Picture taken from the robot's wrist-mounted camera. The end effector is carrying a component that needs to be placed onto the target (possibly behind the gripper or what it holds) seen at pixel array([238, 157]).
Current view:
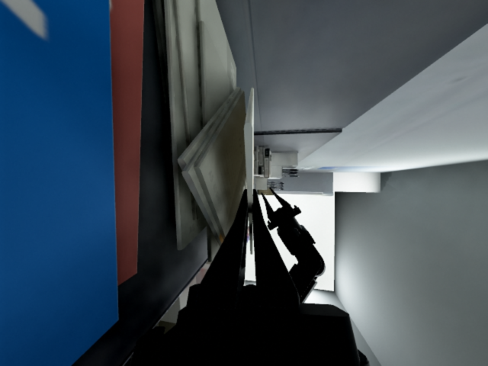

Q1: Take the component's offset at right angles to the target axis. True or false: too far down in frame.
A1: False
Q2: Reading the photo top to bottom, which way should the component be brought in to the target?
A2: Toward the bottom
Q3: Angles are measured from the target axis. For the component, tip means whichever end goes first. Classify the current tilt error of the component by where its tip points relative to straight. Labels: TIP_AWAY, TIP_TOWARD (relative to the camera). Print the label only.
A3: TIP_TOWARD
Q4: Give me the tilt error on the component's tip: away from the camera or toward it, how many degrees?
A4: Toward the camera, 5.0°
